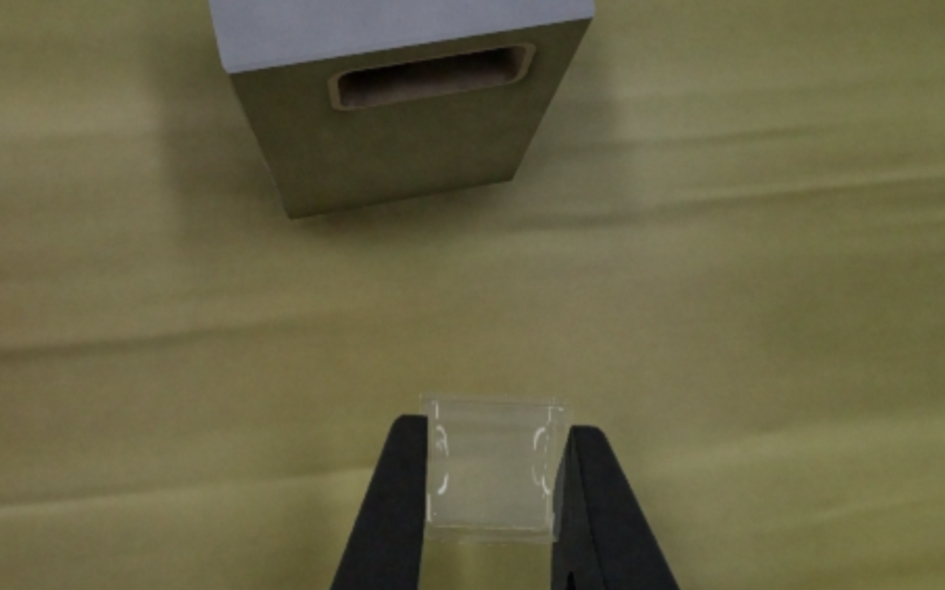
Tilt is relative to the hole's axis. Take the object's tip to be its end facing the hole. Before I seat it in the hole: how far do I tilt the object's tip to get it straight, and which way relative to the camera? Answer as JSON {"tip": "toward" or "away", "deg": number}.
{"tip": "away", "deg": 8}

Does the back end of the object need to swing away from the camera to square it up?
No

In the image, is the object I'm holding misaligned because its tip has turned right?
Yes

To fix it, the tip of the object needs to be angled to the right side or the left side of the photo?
It needs to be angled to the left side.
